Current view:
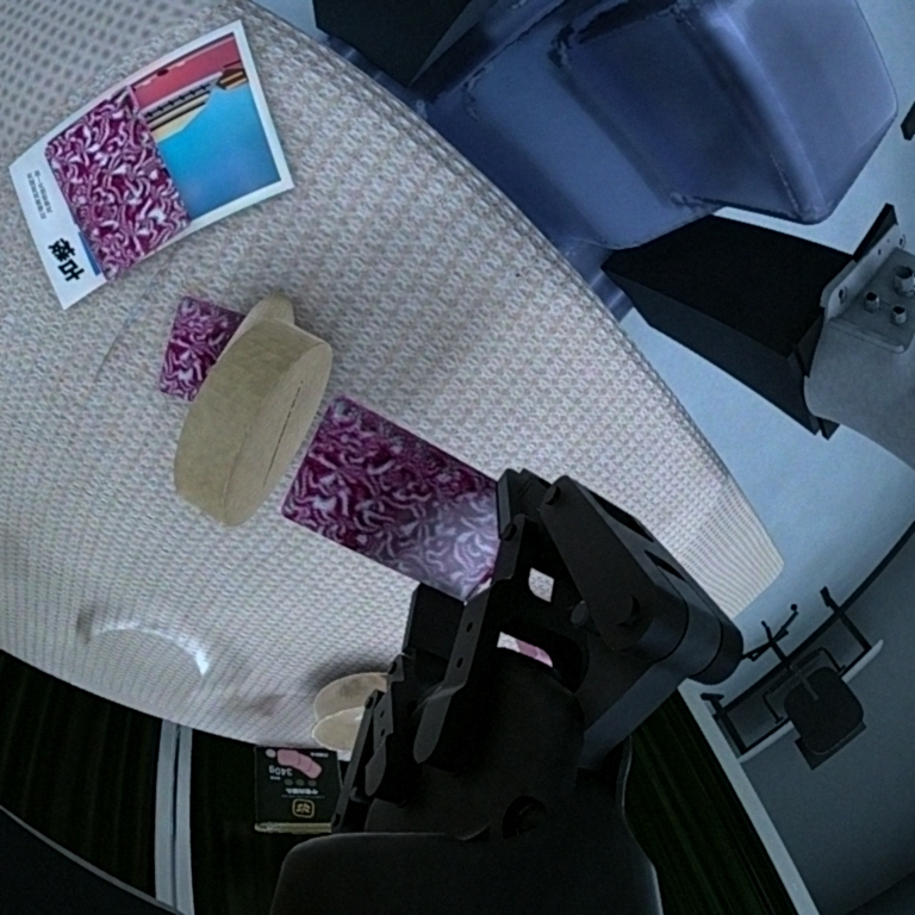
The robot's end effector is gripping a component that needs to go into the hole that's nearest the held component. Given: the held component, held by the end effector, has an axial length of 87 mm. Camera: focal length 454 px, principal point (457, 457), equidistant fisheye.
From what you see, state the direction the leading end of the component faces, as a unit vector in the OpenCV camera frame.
[-0.85, -0.47, -0.22]
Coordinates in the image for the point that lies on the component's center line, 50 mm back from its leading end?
(423, 520)
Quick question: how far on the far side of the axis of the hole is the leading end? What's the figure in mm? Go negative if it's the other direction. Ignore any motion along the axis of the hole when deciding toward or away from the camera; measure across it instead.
-34
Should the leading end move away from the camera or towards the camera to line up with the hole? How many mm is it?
away, 34 mm
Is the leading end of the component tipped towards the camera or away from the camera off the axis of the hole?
towards
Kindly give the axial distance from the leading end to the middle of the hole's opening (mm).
20 mm
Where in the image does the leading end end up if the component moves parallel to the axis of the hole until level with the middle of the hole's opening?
(258, 431)
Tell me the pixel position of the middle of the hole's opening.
(280, 437)
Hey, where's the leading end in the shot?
(304, 457)
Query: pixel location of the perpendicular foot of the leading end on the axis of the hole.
(319, 458)
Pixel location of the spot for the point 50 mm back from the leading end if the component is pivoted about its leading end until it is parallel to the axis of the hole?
(425, 522)
